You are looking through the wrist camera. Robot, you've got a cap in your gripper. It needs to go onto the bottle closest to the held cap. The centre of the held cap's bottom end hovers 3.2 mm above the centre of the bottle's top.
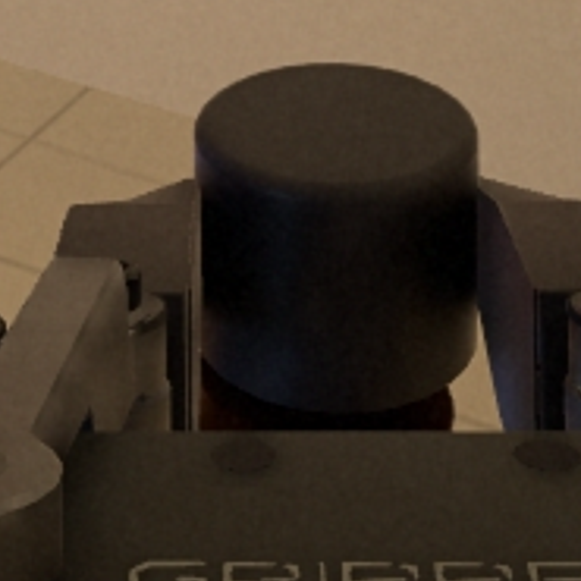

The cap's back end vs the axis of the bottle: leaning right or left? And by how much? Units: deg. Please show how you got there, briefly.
Leading end at [335, 326]
20 mm back along its center line: [335, 154]
If it were straight, that would be at [364, 154]
The difference has a component of 28.3 px left
At about 9.28 px/mm, that's 28.3 / 9.28 = 3.0 mm
Its back end leans asin(3.0 / 20) = 9° that way, so its leading end points right
=> Left, 9°
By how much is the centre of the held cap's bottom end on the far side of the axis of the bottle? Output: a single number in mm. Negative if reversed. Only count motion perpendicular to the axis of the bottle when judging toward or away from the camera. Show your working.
Leading end at [335, 326], bottle at [327, 377]
Gap along the axis ≈ 3.2 mm
Pushed straight on, it lands at [331, 354]
Its miss has a component of 23.3 px farther from the camera
Scale that way ≈ 4.96 px/mm
Offset = 23.3 / 4.96 = 4.7 mm
=> 4.7
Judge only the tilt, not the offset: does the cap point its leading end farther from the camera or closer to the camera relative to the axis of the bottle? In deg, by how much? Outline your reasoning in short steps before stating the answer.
If it were straight, the cap would be seen about 61° from end-on
It's seen about 59° from end-on
Its back end leans 61 - 59 = 2° closer to the camera, so its leading end points farther from the camera
=> Farther, 2°
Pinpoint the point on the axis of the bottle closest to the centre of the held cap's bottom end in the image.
[331, 349]
